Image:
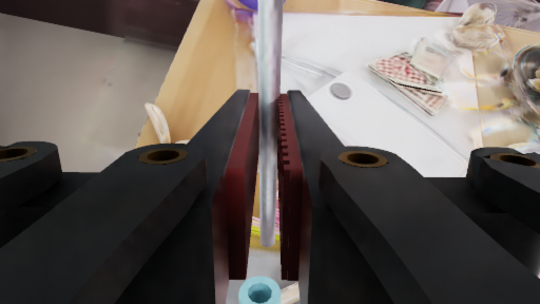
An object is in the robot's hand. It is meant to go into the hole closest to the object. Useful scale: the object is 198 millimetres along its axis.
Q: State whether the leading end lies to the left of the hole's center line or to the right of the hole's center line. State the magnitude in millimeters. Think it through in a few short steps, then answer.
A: Leading end at (267, 241), hole at (259, 292)
Gap along the axis ≈ 26.7 mm
Pushed straight in, it lands at (267, 280)
Its miss has a component of 7.9 px to the right
Scale that way ≈ 2.05 px/mm
Offset = 7.9 / 2.05 = 3.9 mm
Final answer: 3.9 mm right
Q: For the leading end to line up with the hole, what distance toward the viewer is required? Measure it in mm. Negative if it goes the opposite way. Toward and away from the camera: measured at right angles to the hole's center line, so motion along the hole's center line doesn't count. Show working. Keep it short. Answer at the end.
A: Leading end at (267, 241), hole at (259, 292)
Gap along the axis ≈ 26.7 mm
Pushed straight in, it lands at (267, 280)
Its miss has a component of 12.6 px away from the viewer
Scale that way ≈ 1.71 px/mm
Offset = 12.6 / 1.71 = 7.4 mm
Final answer: 7.4
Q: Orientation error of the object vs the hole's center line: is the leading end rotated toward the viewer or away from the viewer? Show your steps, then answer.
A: If it were straight, the object would be seen about 45° from end-on
It's seen about 36° from end-on
Its tail end leans 45 - 36 = 9° toward the viewer, so its leading end points away from the viewer
Final answer: away
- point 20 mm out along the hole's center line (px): (259, 264)
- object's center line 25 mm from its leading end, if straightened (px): (267, 198)
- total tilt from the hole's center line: 8°
